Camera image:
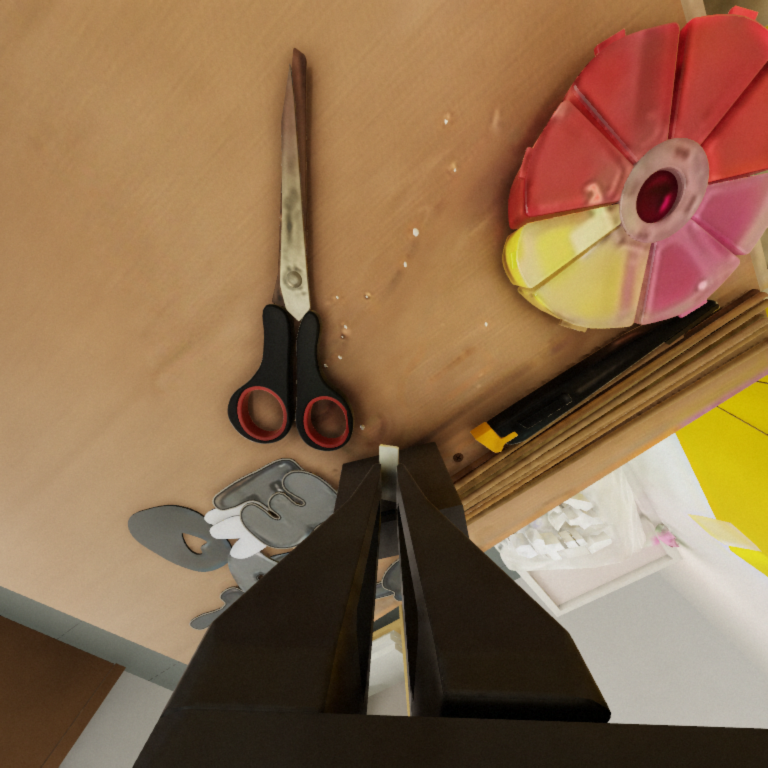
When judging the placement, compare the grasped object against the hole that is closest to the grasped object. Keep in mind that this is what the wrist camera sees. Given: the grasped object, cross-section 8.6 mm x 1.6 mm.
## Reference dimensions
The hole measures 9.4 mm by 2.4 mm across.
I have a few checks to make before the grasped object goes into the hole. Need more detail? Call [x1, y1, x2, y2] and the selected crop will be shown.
[360, 430, 460, 530]
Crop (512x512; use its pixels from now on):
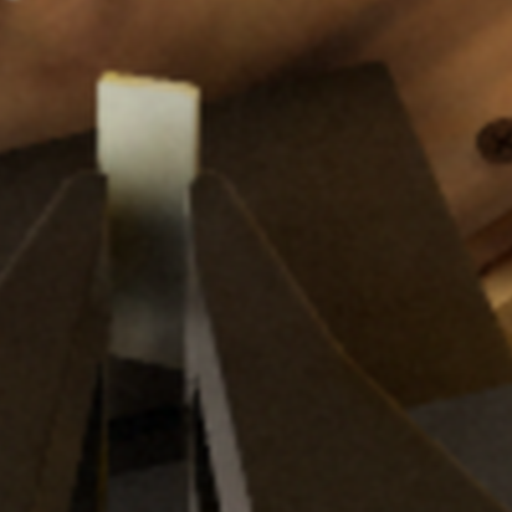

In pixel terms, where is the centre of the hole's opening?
(129, 426)

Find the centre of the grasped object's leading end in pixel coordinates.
(149, 357)

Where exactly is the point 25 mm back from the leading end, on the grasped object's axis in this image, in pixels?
(146, 130)

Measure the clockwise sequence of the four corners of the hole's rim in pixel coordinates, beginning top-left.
(78, 426), (180, 403), (182, 426), (78, 450)

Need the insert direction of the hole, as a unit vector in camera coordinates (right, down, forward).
[0.25, 0.91, 0.33]

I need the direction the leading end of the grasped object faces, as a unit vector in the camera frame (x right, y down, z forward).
[0.02, 0.93, 0.35]

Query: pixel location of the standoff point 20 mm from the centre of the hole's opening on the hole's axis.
(69, 250)

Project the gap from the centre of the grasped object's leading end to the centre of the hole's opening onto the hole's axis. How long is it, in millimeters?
2.6 mm

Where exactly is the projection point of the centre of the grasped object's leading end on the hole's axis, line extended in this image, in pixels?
(122, 404)

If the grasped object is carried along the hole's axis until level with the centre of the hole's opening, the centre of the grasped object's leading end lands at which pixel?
(156, 378)

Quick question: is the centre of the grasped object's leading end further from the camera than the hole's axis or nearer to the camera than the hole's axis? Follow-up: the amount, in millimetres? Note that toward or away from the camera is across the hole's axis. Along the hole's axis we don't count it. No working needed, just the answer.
further, 3.8 mm

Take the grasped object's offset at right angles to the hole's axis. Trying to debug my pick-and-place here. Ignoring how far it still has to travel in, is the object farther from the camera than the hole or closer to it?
Farther

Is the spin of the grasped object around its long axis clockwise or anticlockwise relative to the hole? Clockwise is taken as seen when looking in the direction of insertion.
clockwise

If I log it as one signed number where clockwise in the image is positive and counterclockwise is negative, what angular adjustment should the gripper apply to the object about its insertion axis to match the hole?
-20.3°

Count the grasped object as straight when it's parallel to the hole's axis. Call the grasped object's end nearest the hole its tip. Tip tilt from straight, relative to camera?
4.2° away from the camera.

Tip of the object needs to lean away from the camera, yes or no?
No

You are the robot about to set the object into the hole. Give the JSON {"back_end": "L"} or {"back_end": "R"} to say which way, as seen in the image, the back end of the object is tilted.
{"back_end": "R"}

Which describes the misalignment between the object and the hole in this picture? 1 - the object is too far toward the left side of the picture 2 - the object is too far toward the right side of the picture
2

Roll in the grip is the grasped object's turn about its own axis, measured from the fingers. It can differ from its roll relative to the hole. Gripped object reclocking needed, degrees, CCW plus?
+16.5°

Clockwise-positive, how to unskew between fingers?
-16.5°
